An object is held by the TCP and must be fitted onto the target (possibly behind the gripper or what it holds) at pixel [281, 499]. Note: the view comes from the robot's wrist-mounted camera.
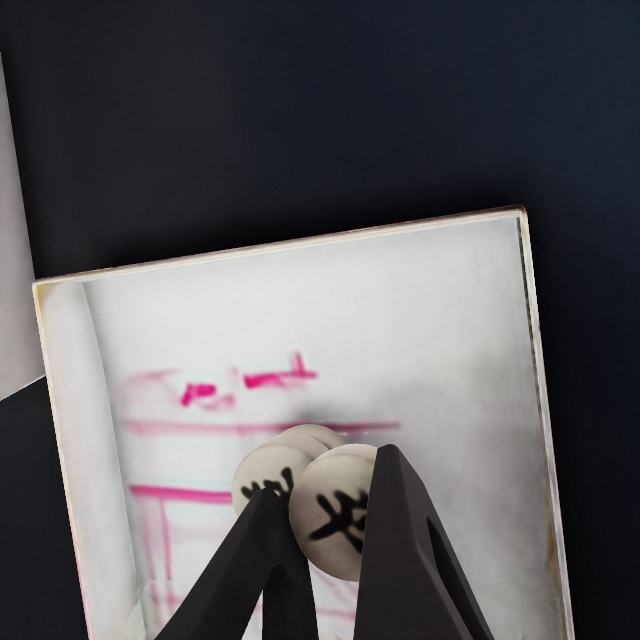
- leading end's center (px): (361, 502)
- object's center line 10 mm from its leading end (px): (348, 518)
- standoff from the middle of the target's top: 4.7 mm
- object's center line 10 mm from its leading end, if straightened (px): (349, 521)
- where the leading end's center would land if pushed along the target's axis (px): (366, 495)
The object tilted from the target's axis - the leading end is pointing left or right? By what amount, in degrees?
2° right
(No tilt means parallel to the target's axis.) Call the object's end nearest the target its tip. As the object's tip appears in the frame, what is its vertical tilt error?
Tip tilted down
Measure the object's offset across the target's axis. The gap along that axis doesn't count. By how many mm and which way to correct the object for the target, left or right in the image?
20.1 mm left
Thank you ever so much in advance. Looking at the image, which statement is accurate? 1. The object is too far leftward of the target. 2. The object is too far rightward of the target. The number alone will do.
2
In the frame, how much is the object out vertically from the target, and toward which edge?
3.3 mm, toward the top edge
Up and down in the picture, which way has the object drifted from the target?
Up
